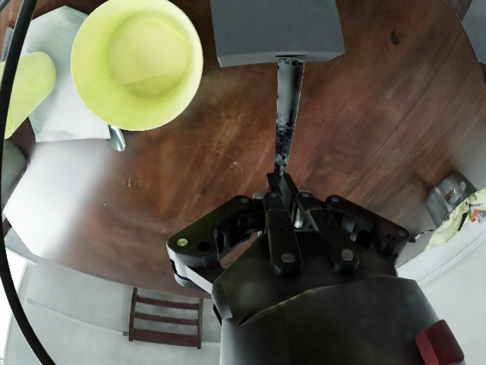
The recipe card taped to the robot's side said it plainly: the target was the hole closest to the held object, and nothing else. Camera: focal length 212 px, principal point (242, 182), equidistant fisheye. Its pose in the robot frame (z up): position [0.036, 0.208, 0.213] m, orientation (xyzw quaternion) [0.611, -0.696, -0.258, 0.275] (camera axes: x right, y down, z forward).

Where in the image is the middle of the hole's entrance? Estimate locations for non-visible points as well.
(291, 56)
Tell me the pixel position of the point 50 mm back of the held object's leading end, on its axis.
(285, 128)
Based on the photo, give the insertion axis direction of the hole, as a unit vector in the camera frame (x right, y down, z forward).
[-0.12, -0.93, -0.34]
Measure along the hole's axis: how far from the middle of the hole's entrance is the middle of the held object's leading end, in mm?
1.0 mm
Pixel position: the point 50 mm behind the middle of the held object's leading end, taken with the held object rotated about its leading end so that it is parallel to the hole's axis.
(298, 130)
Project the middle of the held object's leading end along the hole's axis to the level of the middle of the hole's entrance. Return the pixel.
(291, 56)
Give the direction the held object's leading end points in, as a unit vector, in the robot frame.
[0.96, -0.15, -0.24]
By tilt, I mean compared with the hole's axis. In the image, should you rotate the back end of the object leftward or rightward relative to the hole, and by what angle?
Rightward, 11°
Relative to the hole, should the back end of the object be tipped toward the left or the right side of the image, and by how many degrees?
Toward the right side, 11 degrees
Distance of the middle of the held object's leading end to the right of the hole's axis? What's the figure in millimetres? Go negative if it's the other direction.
0.0
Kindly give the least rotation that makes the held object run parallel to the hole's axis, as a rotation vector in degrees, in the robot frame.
[4, 11, 8]
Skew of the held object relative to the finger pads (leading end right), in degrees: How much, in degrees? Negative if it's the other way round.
0
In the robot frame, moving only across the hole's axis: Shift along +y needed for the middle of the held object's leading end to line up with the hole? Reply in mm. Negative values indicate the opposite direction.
0.5
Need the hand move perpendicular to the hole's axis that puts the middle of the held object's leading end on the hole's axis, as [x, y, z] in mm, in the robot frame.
[0.7, 0.5, 1.5]
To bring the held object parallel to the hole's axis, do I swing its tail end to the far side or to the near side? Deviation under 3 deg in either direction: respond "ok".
near side
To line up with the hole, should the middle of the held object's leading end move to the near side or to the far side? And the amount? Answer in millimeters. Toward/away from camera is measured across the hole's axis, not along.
Unclear from this view: probably between 10.0 mm to the near side and 3.0 mm to the far side. A closer look or another angle would help.
